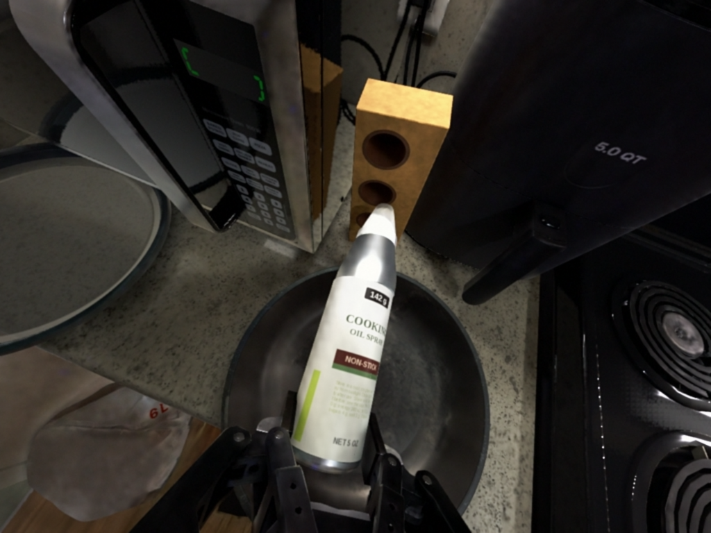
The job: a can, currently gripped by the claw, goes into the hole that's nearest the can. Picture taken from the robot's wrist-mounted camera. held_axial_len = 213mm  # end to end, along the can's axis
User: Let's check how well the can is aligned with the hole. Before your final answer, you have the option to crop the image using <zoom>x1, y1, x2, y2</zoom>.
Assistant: <zoom>290, 160, 460, 330</zoom>
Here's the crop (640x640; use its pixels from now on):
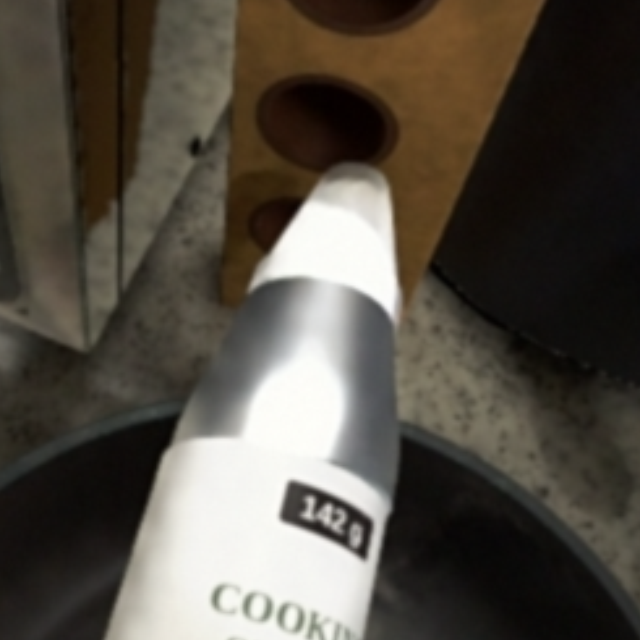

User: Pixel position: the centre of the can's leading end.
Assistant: [357, 179]

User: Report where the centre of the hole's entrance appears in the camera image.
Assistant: [326, 127]

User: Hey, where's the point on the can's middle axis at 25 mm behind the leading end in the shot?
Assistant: [339, 252]

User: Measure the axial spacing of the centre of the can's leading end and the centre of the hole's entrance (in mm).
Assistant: 24

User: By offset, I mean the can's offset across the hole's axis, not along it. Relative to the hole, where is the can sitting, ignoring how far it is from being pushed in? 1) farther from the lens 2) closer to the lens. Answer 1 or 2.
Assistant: 2

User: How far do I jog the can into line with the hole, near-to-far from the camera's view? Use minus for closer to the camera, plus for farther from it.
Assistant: +9 mm

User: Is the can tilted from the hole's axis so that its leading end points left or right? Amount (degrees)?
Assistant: 1° right

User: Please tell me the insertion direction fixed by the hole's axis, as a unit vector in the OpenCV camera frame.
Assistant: [0.24, -0.88, 0.41]

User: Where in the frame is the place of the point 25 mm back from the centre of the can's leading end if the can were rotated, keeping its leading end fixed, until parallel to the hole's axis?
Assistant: [340, 253]

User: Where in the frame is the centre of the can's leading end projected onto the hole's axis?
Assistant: [309, 189]

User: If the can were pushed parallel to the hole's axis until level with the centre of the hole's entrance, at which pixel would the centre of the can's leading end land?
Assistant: [373, 115]
